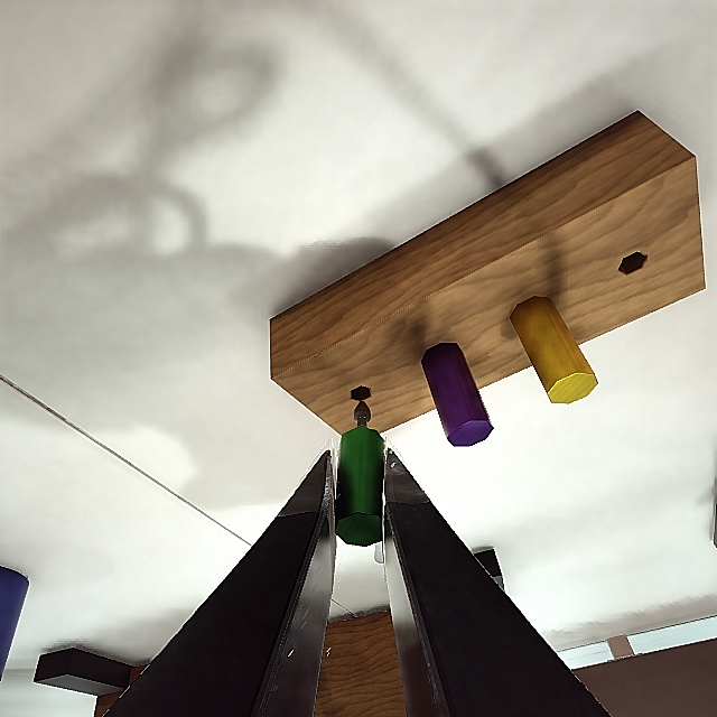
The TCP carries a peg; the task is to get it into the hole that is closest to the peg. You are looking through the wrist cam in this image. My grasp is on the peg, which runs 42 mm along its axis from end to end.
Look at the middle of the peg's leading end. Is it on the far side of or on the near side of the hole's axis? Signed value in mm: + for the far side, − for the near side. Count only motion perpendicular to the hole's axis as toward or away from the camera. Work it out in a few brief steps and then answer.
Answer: Leading end at (362, 402), hole at (361, 394)
Gap along the axis ≈ 6.1 mm
Pushed straight in, it lands at (359, 385)
Its miss has a component of 8.5 px to the near side
Scale that way ≈ 2.17 px/mm
Offset = 8.5 / 2.17 = 3.9 mm
So: -3.9
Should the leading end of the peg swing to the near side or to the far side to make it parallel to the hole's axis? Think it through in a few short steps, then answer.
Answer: If it were straight, the peg would be seen about 53° from end-on
It's seen about 39° from end-on
Its tail end leans 53 - 39 = 14° to the near side, so its leading end points to the far side
So: near side
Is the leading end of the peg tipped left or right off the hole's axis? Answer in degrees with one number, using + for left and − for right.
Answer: -6
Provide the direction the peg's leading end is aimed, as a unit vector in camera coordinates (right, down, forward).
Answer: [0.01, -0.56, 0.83]
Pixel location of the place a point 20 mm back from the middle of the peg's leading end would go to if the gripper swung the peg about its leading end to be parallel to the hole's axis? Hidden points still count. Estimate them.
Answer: (373, 465)
